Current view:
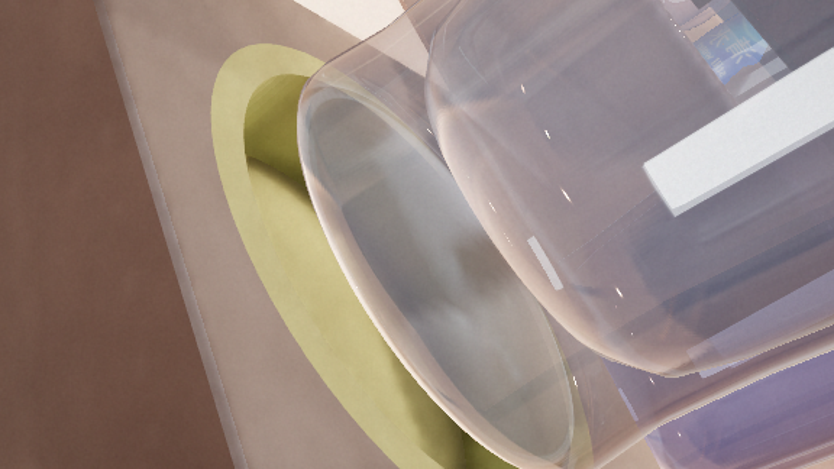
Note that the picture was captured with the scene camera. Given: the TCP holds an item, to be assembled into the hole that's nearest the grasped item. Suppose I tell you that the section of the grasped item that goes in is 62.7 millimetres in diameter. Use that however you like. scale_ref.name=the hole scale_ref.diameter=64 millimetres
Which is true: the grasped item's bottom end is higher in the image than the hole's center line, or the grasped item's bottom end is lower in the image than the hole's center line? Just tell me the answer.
Lower
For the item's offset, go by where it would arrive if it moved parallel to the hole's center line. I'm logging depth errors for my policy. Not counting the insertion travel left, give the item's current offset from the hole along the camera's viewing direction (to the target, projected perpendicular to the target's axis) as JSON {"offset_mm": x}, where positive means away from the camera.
{"offset_mm": 5}
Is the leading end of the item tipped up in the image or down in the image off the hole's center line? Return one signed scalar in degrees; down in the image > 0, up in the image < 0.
-1
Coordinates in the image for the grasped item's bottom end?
[445, 265]
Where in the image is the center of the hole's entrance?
[417, 269]
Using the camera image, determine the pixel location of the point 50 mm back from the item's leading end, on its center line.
[789, 43]
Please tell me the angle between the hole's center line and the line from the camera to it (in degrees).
68 degrees
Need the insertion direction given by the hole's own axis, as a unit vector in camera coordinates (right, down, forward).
[-0.71, 0.57, 0.42]
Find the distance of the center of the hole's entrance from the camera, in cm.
13.7 cm
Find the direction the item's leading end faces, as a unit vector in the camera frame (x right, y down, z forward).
[-0.72, 0.56, 0.41]
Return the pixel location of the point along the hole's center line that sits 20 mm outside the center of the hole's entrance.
[541, 184]
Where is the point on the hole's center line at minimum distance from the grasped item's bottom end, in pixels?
[427, 262]
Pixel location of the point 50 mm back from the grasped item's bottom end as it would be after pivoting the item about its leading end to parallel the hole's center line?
[784, 38]
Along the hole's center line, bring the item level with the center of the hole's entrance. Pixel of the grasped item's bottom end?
[436, 272]
